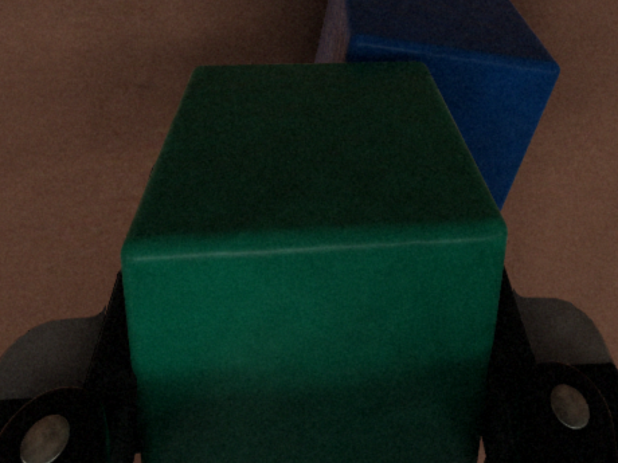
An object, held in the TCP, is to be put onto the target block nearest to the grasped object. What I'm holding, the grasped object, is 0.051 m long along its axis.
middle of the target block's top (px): (433, 140)
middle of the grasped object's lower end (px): (311, 160)
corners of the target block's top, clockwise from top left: (353, 38), (565, 69), (499, 223), (310, 206)
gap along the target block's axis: 4.2 mm
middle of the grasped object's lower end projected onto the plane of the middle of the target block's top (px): (310, 147)

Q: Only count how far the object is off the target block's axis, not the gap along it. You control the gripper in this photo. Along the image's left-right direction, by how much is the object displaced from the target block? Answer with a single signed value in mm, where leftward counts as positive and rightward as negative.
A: +28.6 mm

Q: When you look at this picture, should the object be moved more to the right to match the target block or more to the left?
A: right

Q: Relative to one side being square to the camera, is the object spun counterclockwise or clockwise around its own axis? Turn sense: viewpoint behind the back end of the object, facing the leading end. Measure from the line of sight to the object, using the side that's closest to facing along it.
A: clockwise

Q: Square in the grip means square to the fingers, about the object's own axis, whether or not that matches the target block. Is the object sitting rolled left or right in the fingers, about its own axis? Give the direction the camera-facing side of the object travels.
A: left

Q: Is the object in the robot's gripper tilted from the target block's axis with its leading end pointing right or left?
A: left

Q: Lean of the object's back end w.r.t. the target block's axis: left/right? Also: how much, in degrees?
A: 2.3 degrees right

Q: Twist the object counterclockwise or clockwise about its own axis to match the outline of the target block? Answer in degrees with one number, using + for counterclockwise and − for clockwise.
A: -9.9

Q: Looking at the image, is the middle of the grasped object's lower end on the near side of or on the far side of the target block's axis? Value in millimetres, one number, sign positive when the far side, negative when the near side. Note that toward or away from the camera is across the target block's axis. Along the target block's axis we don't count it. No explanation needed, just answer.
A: -4.2

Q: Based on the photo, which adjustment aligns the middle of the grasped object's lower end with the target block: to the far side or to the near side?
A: far side

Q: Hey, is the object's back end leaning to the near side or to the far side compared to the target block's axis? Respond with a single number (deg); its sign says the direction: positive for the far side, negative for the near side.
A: -7.2

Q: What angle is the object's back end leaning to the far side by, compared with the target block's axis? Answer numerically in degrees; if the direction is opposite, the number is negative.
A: -7.2
